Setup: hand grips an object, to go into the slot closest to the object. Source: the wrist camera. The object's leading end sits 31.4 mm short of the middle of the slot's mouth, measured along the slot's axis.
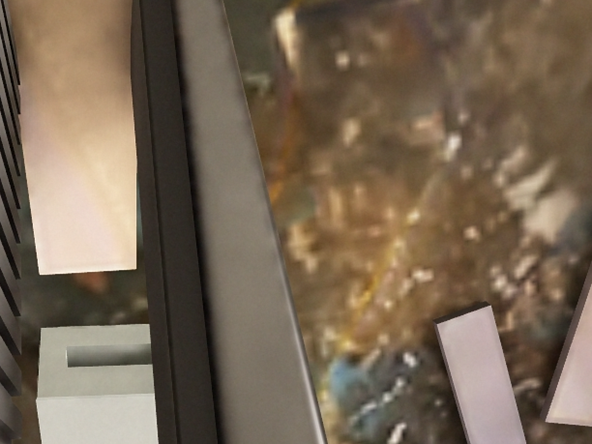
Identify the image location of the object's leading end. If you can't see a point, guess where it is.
(87, 266)

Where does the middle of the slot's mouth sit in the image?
(111, 355)

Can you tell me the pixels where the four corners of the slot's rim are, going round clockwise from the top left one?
(66, 346), (155, 343), (157, 364), (65, 367)

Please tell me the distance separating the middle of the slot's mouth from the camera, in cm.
14.2 cm

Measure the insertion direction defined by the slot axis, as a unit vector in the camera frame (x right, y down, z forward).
[0.00, 0.76, 0.65]

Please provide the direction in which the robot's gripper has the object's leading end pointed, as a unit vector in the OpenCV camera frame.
[0.01, 0.76, 0.65]

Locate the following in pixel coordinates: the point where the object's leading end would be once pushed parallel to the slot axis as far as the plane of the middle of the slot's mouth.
(92, 384)

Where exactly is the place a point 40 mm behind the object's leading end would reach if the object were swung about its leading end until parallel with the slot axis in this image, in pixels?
(77, 36)

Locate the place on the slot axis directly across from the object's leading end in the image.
(109, 237)

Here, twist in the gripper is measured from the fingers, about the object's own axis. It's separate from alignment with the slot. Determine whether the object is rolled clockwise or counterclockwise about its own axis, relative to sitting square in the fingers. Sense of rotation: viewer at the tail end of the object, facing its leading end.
Counterclockwise

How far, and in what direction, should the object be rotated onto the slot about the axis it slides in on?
3.3 degrees clockwise

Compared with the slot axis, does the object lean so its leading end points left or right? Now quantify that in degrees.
Right, 0.4°

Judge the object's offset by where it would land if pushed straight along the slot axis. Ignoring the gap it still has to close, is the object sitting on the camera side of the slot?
Yes

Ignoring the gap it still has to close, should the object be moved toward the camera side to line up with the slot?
No
